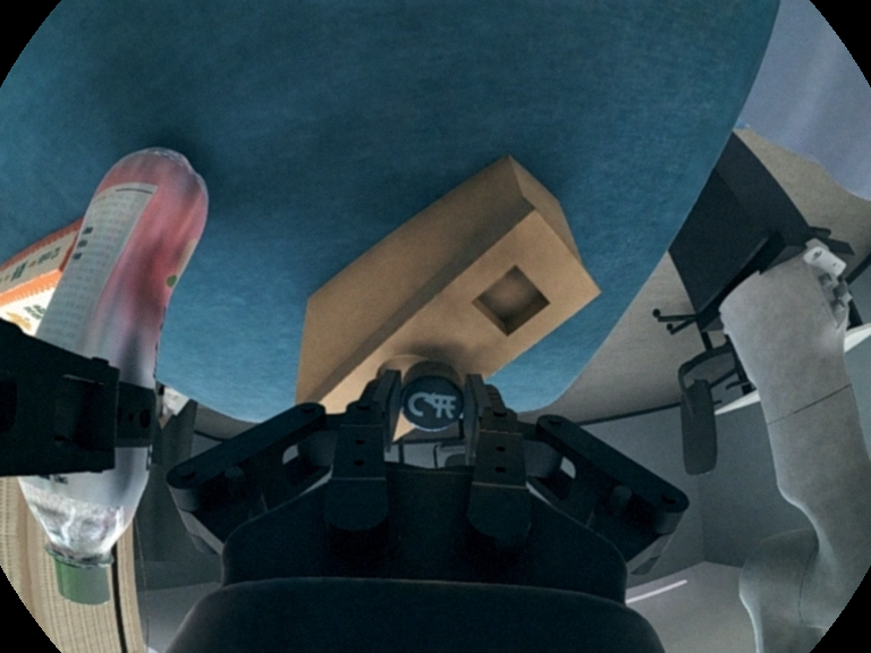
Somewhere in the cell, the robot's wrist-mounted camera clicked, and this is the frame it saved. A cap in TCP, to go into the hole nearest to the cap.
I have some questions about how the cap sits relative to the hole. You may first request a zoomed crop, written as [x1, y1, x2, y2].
[350, 280, 530, 460]
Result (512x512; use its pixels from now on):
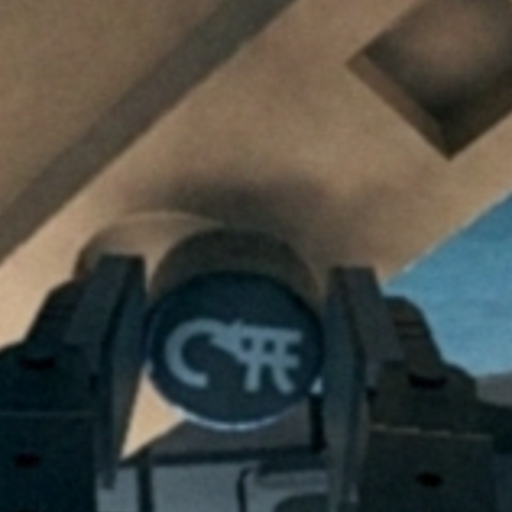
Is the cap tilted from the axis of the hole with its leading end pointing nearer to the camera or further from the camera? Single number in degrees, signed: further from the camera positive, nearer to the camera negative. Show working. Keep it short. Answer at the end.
If it were straight, the cap would be seen about 43° from end-on
It's seen about 26° from end-on
Its tail end leans 43 - 26 = 17° nearer to the camera, so its leading end points further from the camera
=> 17
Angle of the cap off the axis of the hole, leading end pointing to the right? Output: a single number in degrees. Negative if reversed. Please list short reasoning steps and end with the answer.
Leading end at [234, 303]
10 mm back along its center line: [233, 330]
If it were straight, that would be at [233, 344]
The difference has a component of 1.0 px to the left
At about 6.03 px/mm, that's 1.0 / 6.03 = 0.2 mm
Its tail end leans asin(0.2 / 10) = 1° that way, so its leading end points to the right
=> 1
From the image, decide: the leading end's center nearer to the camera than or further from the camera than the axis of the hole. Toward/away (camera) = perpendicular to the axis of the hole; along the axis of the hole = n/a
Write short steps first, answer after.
Leading end at [234, 303], hole at [172, 290]
Gap along the axis ≈ 5.1 mm
Pushed straight in, it lands at [235, 284]
Its miss has a component of 11.2 px nearer to the camera
Scale that way ≈ 4.08 px/mm
Offset = 11.2 / 4.08 = 2.7 mm
=> Nearer
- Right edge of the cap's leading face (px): [322, 310]
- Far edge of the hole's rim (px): [168, 359]
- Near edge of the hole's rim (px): [176, 211]
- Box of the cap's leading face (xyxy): [147, 222, 322, 378]
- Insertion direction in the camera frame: [0.02, -0.55, 0.84]
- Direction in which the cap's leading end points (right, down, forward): [0.01, -0.28, 0.96]
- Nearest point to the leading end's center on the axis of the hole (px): [169, 309]
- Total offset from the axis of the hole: 11.5 mm
